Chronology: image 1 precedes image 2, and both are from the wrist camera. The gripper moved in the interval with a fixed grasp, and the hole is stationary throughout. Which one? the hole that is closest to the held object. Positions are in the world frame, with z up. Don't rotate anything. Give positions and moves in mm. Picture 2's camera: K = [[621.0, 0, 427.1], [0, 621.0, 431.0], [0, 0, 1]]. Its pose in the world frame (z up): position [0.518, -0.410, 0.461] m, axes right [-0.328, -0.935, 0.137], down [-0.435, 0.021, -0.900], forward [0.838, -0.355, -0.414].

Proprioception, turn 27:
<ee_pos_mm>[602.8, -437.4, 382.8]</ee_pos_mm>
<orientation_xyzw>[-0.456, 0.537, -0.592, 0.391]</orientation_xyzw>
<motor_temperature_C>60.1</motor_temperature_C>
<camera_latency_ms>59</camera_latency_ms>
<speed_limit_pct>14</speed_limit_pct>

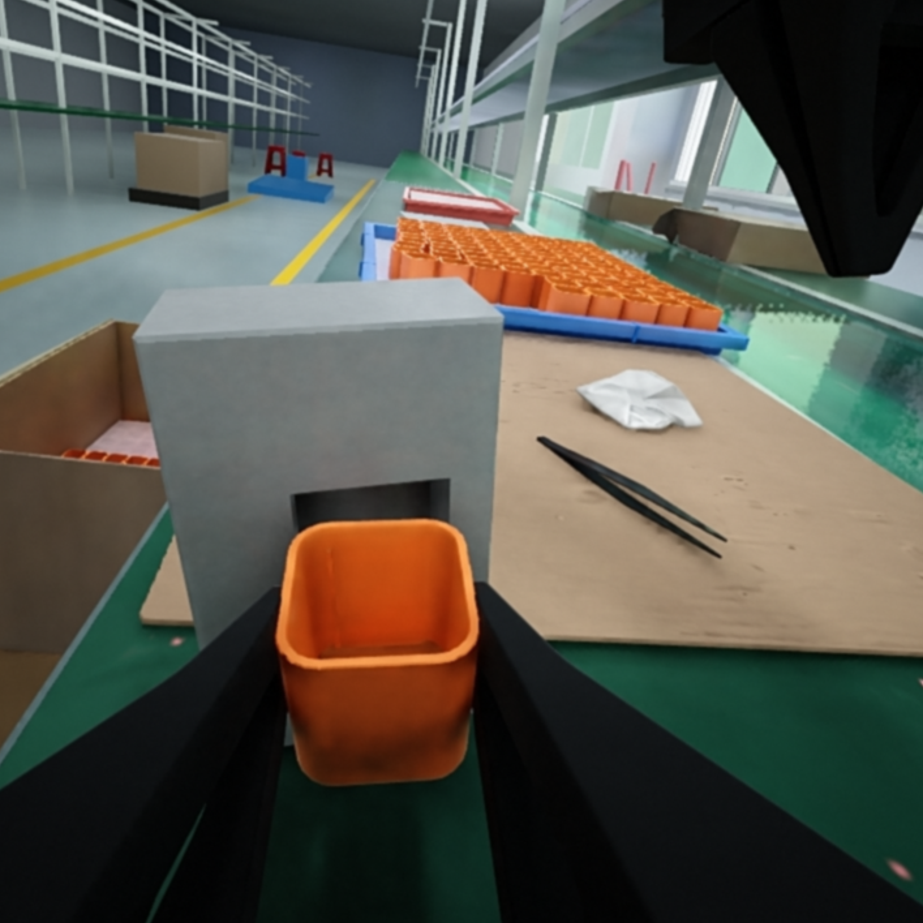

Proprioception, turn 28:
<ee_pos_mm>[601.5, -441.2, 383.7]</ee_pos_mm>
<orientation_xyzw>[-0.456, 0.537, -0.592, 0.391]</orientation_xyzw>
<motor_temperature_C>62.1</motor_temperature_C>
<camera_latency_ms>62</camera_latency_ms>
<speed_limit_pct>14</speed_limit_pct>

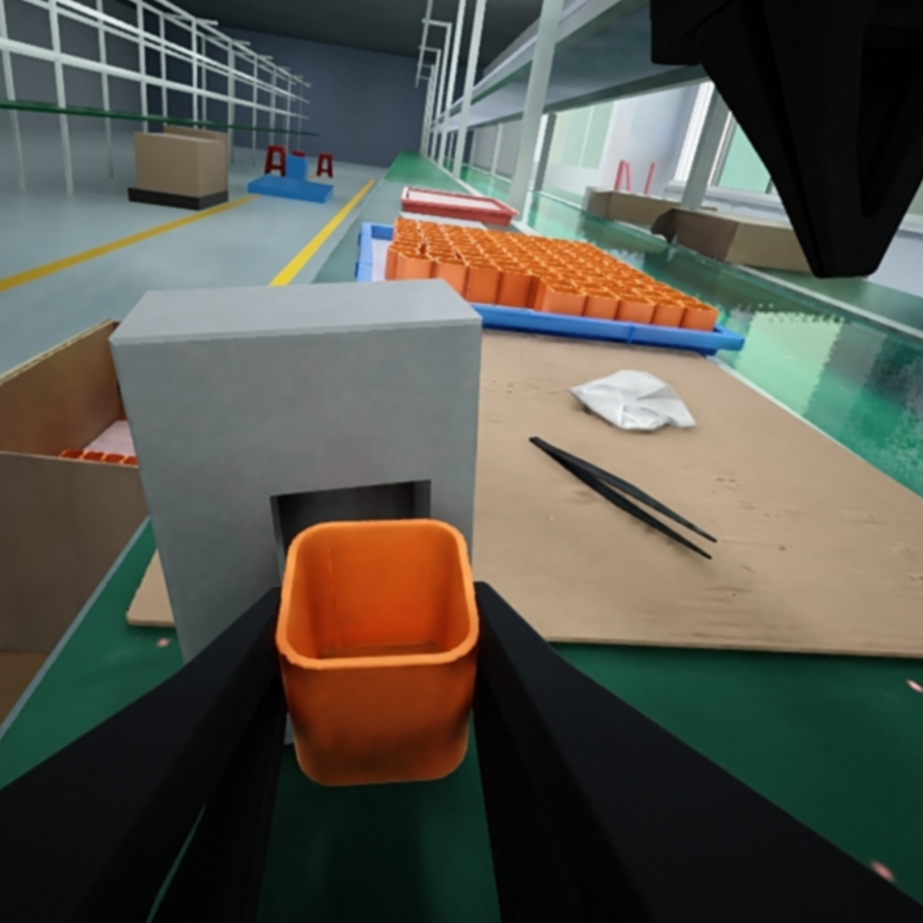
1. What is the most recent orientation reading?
[-0.456, 0.537, -0.592, 0.391]
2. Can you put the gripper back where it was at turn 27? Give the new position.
[602.8, -437.4, 382.8]
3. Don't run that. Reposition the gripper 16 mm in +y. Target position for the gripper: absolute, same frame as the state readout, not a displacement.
[601.5, -425.2, 383.7]
